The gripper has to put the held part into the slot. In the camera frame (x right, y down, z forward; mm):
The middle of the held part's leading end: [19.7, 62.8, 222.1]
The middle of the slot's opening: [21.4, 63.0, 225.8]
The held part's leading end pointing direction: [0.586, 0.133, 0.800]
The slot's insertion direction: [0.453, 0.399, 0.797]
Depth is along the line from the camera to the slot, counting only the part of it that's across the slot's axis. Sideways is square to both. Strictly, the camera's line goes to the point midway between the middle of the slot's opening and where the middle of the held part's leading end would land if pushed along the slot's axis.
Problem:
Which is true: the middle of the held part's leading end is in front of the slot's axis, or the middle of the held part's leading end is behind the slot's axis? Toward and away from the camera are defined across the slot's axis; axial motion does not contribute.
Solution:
In front
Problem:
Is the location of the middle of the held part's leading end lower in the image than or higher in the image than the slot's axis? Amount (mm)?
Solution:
1.4 mm lower
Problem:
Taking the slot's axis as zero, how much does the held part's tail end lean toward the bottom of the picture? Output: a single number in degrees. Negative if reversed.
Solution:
16.9
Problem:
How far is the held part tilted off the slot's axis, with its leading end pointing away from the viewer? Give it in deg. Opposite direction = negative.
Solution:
-2.5
